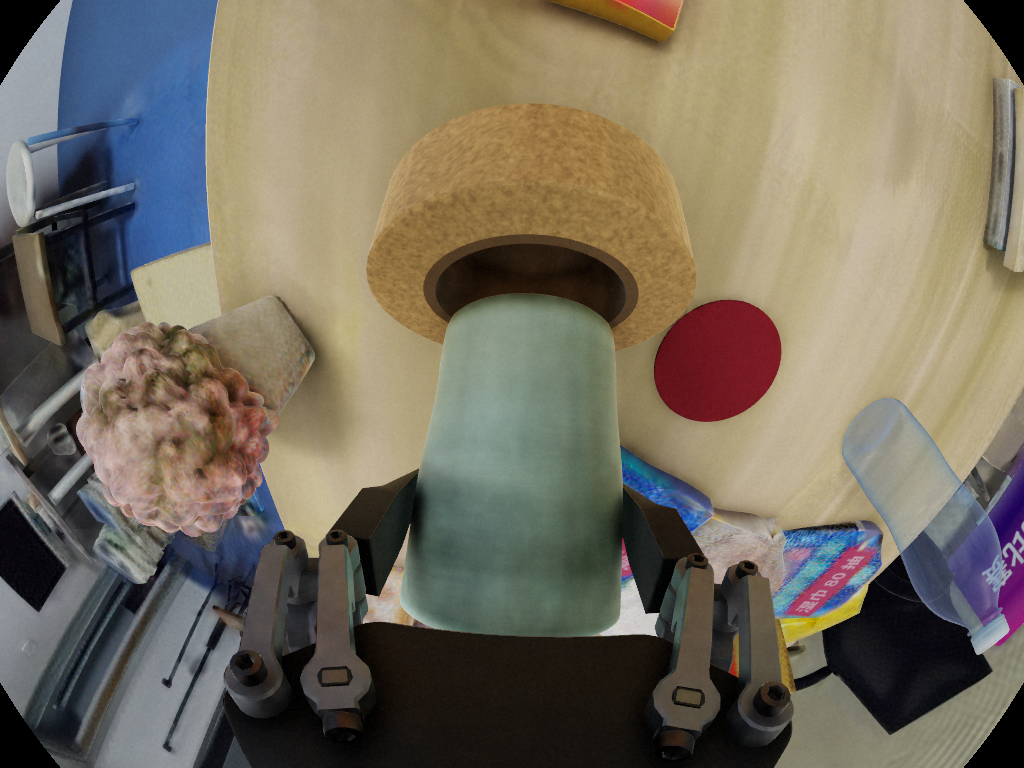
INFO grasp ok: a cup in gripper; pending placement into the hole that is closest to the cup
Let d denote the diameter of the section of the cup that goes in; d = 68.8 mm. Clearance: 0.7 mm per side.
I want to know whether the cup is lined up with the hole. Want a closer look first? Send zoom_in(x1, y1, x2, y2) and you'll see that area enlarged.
zoom_in(200, 180, 770, 750)
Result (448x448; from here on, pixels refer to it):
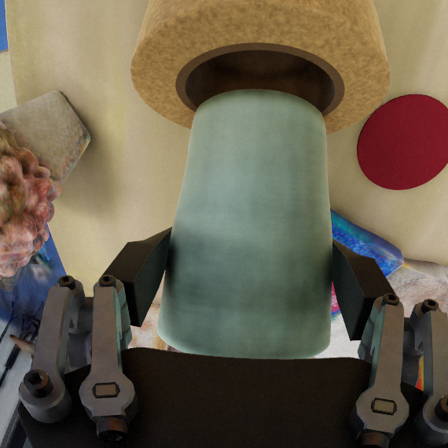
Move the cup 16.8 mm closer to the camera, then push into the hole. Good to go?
No. Tilt the cup's back end 2.5° closer to the camera, pivoting on its leading end. Then make that move, and slide it straight in.
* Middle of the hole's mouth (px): (259, 95)
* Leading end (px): (259, 116)
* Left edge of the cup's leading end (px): (199, 113)
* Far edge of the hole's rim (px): (258, 126)
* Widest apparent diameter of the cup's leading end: 122 px
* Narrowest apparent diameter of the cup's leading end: 50 px
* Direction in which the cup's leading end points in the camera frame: [0.07, -0.96, 0.27]
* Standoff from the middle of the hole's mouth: 2.7 mm
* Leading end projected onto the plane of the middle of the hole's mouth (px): (259, 111)
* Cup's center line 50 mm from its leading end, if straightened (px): (255, 213)
